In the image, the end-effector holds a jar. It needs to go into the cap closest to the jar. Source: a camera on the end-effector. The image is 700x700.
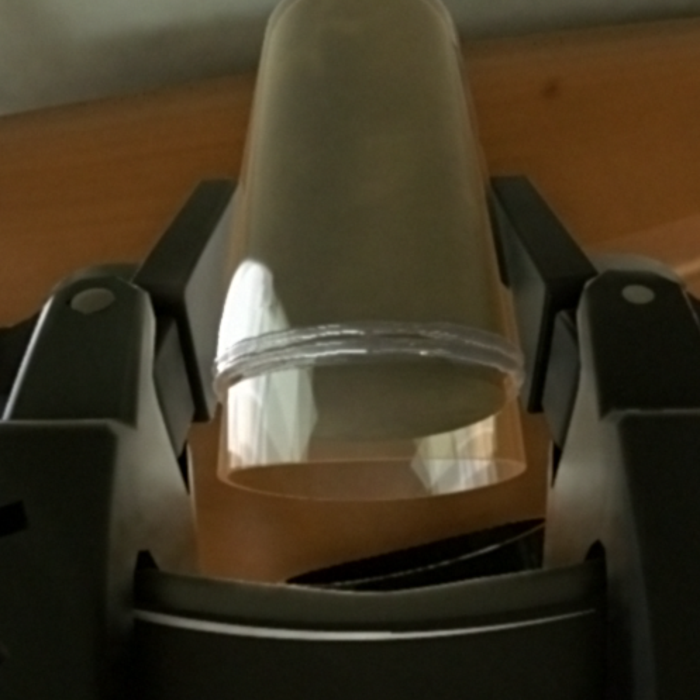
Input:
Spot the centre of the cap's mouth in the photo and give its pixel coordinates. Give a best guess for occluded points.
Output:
(416,555)
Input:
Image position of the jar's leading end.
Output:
(372,484)
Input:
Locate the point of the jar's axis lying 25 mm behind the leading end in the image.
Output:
(367,317)
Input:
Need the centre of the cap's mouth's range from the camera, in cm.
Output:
9.9 cm
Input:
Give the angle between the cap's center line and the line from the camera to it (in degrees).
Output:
85
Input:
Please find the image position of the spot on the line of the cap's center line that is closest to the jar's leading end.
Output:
(397,484)
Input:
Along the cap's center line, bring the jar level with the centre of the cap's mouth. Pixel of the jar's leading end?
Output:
(395,574)
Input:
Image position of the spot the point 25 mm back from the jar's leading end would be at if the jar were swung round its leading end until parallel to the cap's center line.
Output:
(332,315)
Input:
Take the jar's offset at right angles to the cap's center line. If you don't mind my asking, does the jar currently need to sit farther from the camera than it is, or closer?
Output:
farther
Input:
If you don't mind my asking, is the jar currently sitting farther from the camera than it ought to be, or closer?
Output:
closer
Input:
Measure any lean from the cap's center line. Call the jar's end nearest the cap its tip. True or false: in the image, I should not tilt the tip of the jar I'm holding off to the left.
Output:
True
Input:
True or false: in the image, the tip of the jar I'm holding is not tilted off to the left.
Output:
False
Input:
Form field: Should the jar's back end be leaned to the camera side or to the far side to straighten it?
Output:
The back end should be leaned 6° to the camera side.
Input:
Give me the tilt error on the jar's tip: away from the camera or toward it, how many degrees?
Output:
Toward the camera, 6°
